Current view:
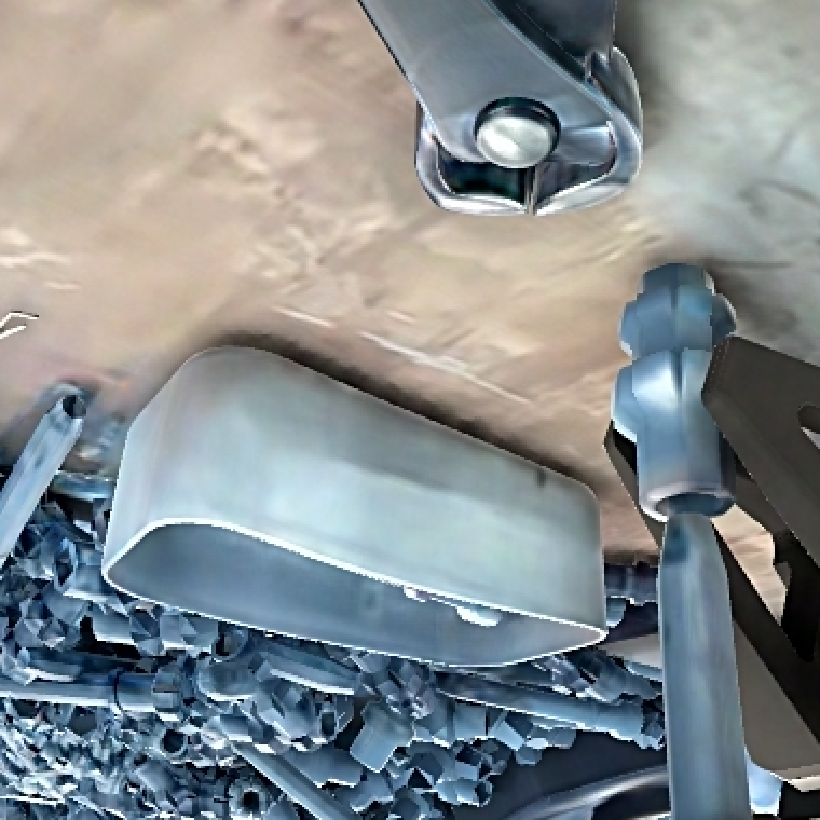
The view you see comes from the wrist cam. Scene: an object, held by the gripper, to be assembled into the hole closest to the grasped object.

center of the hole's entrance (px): [688, 505]
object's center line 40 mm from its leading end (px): [709, 787]
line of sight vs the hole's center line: 68°
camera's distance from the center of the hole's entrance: 13.5 cm
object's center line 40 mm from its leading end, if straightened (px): [710, 789]
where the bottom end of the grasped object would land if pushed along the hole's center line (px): [686, 500]
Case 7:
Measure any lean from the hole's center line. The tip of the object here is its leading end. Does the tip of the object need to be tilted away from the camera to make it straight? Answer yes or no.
no
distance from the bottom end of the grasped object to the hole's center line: 2 mm
